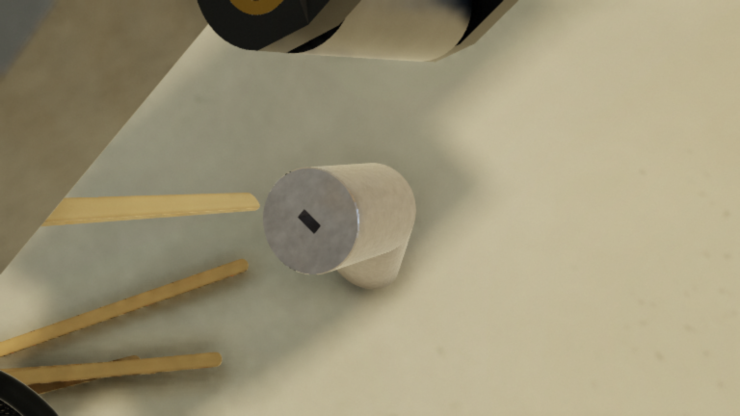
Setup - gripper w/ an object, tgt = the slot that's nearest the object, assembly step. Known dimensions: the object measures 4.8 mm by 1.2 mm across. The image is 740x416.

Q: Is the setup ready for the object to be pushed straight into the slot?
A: Not yet. Swing the object's rear end 4 degrees away from the camera, pivoting on its leading end. Twist it 8 degrees counterclockwise, as seen from its rear end. Move the object 7 mm down in the image and 1 mm toward the camera. Then guide it straight in.

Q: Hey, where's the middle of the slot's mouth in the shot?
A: [309, 221]

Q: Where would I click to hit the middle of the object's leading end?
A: [255, 201]

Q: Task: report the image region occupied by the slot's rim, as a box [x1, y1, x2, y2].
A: [297, 208, 320, 234]

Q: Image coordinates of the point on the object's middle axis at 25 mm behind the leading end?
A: [201, 204]

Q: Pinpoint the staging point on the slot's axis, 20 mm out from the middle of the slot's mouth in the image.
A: [271, 228]

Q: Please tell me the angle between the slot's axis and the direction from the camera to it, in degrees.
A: 28

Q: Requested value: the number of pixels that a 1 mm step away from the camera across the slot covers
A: 3.3

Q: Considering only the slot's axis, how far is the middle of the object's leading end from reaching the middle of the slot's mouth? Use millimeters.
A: 23 mm

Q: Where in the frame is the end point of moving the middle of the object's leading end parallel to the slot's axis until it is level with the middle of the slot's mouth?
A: [300, 195]

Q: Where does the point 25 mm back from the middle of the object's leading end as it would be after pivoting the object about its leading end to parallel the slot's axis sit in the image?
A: [195, 209]
